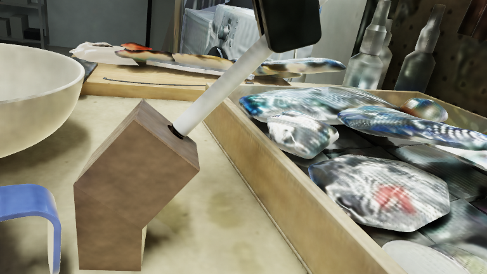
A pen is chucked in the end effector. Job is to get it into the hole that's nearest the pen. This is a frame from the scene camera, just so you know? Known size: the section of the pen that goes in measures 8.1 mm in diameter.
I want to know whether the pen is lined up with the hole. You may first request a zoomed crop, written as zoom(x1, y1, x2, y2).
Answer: zoom(140, 70, 240, 170)
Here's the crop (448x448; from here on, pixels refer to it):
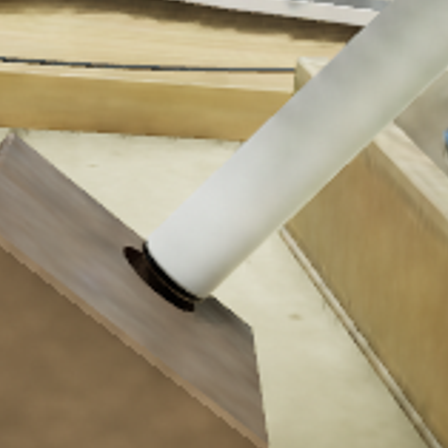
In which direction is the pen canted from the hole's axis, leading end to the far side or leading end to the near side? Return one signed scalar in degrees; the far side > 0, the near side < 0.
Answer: 0
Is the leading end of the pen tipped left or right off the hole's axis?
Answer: left
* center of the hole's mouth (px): (159, 279)
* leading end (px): (168, 275)
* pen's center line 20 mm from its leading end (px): (316, 133)
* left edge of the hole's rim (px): (124, 247)
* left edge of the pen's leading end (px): (138, 245)
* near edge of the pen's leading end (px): (161, 283)
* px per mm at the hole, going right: 10.5
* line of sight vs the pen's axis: 76 degrees
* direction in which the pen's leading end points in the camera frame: [-0.73, 0.68, 0.12]
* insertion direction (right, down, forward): [-0.70, 0.70, 0.13]
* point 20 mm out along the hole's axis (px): (301, 131)
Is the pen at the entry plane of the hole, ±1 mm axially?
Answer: yes
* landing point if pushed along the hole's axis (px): (163, 281)
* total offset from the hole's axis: 0.5 mm
